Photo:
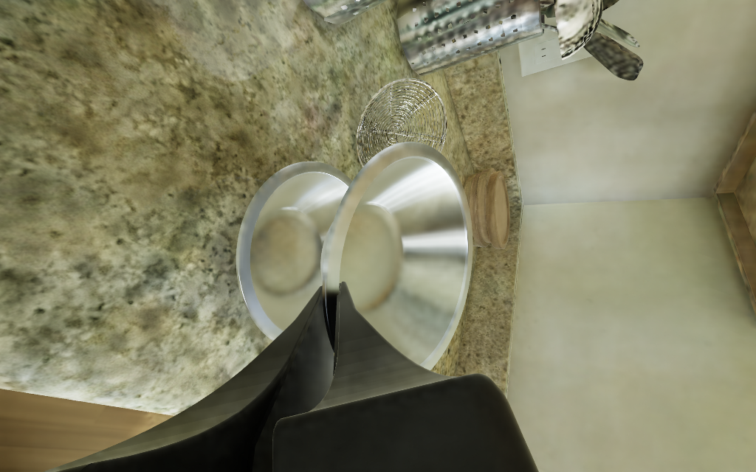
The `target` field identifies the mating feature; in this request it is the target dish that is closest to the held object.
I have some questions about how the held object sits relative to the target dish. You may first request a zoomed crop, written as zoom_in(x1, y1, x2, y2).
zoom_in(180, 90, 500, 410)
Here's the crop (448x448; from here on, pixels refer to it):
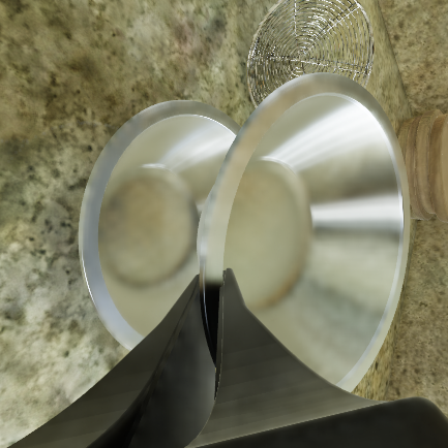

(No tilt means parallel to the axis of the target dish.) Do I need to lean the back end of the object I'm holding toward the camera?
No.

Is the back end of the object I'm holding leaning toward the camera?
Yes.

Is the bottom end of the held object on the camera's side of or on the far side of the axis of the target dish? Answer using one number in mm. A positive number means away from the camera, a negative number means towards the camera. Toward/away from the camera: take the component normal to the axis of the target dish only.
-1

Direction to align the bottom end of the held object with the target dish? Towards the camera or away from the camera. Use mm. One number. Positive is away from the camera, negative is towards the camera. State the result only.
1

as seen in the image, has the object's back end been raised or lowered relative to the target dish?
it's been lowered.

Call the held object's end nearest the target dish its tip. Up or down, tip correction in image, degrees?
Down 4.9°

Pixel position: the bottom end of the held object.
(257, 234)

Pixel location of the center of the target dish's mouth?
(204, 229)

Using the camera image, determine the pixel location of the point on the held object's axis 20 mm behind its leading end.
(288, 239)

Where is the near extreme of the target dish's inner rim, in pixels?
(98, 224)

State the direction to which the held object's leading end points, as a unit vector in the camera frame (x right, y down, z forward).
[-0.74, -0.07, 0.67]

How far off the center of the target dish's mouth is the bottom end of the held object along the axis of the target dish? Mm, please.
37 mm

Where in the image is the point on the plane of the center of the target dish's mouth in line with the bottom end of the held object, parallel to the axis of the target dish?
(204, 231)
